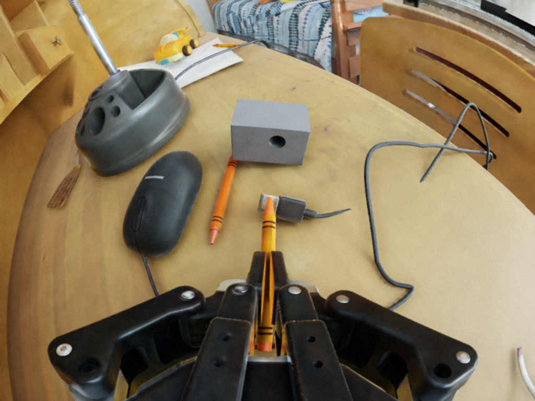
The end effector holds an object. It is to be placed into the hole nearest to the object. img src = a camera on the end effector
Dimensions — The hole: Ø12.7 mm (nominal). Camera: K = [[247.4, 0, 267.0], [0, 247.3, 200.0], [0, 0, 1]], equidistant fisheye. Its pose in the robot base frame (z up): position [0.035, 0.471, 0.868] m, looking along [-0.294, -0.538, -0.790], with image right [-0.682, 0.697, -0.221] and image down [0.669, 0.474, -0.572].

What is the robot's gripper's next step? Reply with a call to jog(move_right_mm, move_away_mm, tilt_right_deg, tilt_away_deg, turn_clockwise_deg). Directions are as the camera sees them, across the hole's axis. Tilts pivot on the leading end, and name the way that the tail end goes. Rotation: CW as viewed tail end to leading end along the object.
jog(3.4, -1.8, -1, -7, 0)

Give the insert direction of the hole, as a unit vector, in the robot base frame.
[-0.75, -0.66, 0.00]

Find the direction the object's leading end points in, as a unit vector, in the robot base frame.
[-0.75, -0.65, 0.12]

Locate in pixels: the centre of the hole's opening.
(277, 142)

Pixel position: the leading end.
(269, 197)

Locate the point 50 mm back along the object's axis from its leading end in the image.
(267, 276)

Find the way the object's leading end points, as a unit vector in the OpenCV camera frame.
[0.04, -0.88, 0.48]

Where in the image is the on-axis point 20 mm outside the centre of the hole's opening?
(276, 160)

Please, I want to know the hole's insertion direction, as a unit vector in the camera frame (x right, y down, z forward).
[0.05, -0.82, 0.58]

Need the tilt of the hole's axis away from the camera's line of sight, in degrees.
41°

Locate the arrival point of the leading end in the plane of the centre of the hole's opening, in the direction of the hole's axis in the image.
(272, 143)

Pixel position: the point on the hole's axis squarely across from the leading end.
(275, 195)

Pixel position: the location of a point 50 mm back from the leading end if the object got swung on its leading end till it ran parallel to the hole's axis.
(265, 274)

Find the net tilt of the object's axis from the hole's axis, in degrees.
7°
